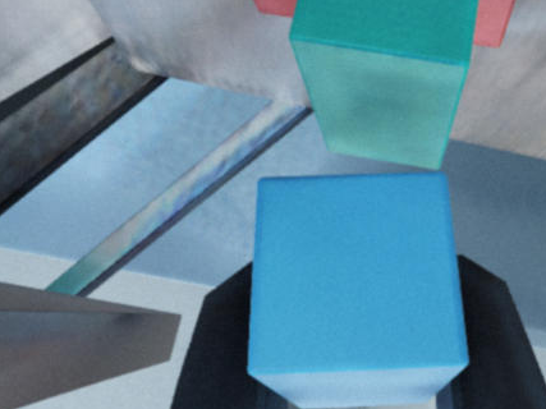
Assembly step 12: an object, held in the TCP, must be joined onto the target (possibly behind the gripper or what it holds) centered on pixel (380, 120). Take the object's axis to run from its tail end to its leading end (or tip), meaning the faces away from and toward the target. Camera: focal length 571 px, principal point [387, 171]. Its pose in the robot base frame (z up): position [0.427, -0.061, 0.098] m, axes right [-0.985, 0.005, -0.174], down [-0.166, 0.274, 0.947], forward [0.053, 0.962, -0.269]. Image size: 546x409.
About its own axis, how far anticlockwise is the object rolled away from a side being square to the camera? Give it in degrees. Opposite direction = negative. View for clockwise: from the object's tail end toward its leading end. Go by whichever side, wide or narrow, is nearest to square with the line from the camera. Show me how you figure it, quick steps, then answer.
Across its leading end, its midline runs from [283, 242] to [429, 237]
Square to the camera, that would run from [283, 242] to [429, 238]
So it's rolled about 1° anticlockwise
So: 1

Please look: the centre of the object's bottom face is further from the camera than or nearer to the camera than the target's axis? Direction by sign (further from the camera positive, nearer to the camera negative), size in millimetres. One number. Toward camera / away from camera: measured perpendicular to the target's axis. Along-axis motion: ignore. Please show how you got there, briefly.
Leading end at [357, 240], target at [380, 120]
Gap along the axis ≈ 25.5 mm
Pushed straight on, it lands at [380, 119]
Its miss has a component of 0.3 px nearer to the camera
Scale that way ≈ 1.7 px/mm
Offset = 0.3 / 1.7 = 0.2 mm
So: -0.2

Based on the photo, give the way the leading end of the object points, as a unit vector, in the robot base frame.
[0.22, 0.18, -0.96]

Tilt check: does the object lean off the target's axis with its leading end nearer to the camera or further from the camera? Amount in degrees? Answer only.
Further, 12°

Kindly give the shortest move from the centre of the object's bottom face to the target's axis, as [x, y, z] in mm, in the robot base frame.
[-0.1, 0.2, 0.0]

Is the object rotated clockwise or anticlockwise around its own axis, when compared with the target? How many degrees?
Clockwise, 1°

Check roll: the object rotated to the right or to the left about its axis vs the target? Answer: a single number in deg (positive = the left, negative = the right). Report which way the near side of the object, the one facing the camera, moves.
-1

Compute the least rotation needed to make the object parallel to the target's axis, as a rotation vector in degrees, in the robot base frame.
[-11, 13, 0]

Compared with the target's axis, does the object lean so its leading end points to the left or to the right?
Left

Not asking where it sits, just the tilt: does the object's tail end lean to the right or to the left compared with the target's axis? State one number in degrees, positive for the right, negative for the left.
12

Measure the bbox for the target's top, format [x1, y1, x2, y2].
[284, 34, 473, 172]

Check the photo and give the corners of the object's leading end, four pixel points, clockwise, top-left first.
[255, 174], [447, 168], [418, 280], [301, 284]

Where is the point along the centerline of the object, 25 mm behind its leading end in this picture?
[360, 375]

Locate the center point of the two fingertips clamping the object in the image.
[358, 282]

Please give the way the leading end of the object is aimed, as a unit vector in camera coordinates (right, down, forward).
[-0.05, -0.89, 0.44]

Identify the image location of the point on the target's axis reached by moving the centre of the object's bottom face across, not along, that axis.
[357, 240]
